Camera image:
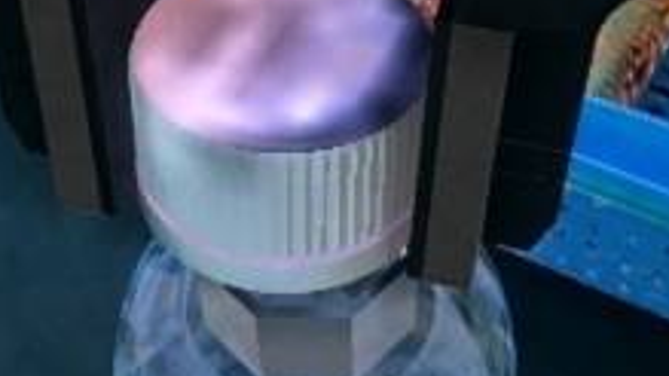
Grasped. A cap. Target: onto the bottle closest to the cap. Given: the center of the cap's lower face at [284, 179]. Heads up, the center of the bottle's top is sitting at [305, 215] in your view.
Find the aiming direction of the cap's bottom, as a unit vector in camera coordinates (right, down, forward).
[0.01, 0.75, 0.66]

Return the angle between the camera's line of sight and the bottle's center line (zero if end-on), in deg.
31°

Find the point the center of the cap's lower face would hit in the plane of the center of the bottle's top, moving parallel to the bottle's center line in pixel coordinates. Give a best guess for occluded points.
[285, 197]

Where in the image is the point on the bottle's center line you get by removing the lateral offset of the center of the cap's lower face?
[304, 197]

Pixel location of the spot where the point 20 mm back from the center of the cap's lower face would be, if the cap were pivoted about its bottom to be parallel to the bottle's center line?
[275, 68]

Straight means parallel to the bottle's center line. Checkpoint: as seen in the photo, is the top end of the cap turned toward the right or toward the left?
right

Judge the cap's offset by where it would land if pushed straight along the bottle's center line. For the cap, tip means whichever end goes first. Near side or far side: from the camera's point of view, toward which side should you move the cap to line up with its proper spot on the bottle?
Near side

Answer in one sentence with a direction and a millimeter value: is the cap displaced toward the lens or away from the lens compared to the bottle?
It is displaced 2.6 mm away from the lens.

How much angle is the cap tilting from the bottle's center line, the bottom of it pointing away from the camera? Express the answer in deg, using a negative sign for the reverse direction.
-10

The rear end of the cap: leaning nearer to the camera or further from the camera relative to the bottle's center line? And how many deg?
further, 10°

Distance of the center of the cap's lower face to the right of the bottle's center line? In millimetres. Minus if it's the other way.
-2.1

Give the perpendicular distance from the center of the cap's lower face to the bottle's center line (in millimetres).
3.4 mm
